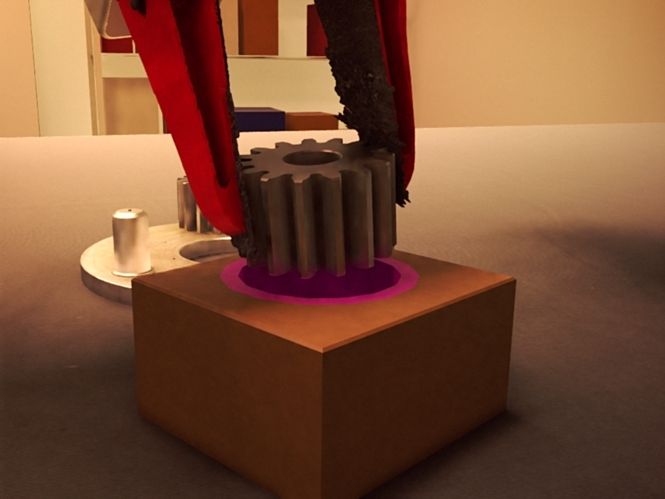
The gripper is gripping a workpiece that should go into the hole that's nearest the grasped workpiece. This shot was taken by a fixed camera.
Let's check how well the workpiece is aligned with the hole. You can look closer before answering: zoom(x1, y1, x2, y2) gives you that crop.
zoom(150, 0, 490, 340)
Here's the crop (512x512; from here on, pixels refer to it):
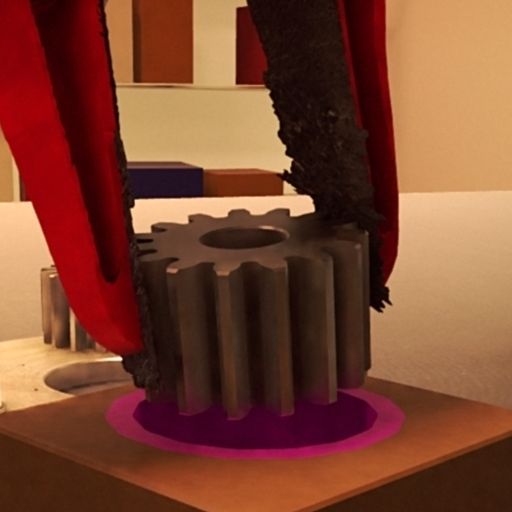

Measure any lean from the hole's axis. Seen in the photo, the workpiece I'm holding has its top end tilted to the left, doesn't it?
Yes

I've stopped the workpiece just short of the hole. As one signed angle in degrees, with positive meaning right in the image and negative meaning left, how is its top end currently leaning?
-4°

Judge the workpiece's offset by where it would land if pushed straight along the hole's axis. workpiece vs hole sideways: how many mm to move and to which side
1 mm, right

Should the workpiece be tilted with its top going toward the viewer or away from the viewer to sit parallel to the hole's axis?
Away
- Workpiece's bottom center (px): [252, 372]
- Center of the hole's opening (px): [255, 411]
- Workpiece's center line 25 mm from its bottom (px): [244, 236]
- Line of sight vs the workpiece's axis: 69 degrees
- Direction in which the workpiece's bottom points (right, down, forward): [0.05, 0.93, 0.37]
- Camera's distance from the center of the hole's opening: 20.4 cm
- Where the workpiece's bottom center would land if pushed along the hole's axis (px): [252, 411]
